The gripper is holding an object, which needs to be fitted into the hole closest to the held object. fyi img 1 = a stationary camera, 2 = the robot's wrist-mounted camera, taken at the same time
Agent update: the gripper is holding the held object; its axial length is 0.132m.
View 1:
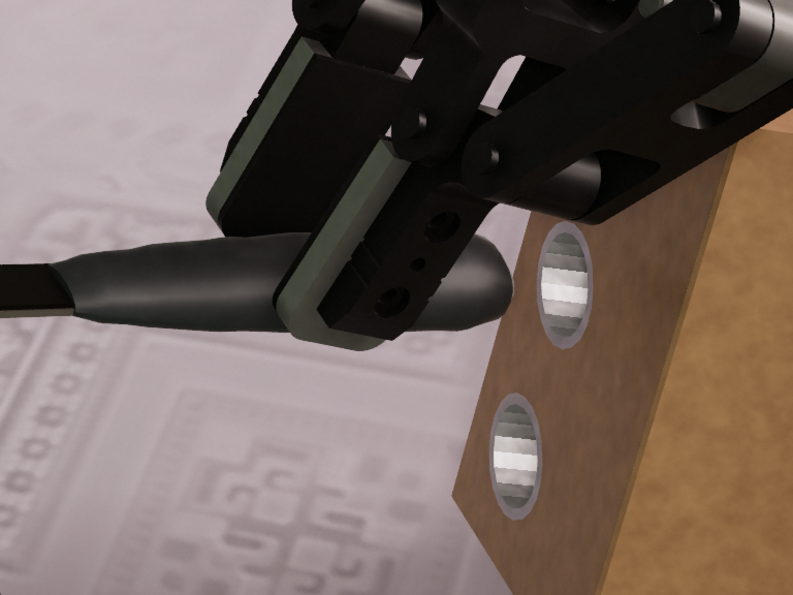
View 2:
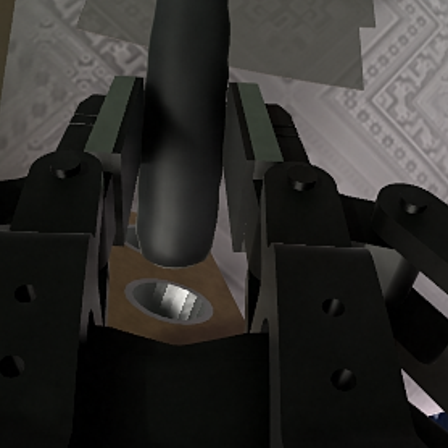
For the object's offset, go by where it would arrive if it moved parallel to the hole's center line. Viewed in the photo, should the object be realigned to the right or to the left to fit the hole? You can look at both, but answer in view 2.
Right
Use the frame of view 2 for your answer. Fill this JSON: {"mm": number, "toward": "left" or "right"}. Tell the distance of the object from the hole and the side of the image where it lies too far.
{"mm": 3, "toward": "left"}
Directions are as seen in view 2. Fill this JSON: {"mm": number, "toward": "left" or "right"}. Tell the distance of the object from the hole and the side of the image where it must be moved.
{"mm": 3, "toward": "right"}
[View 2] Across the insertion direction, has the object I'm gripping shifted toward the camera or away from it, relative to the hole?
It has shifted toward the camera.
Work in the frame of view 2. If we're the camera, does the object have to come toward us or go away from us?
away from us
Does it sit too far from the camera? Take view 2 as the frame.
No.
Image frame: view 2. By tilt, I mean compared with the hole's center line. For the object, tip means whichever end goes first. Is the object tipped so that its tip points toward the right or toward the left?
Its tip points toward the right.
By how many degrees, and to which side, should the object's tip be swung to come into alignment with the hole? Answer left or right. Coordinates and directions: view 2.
12.6 degrees, left
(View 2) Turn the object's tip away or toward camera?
toward
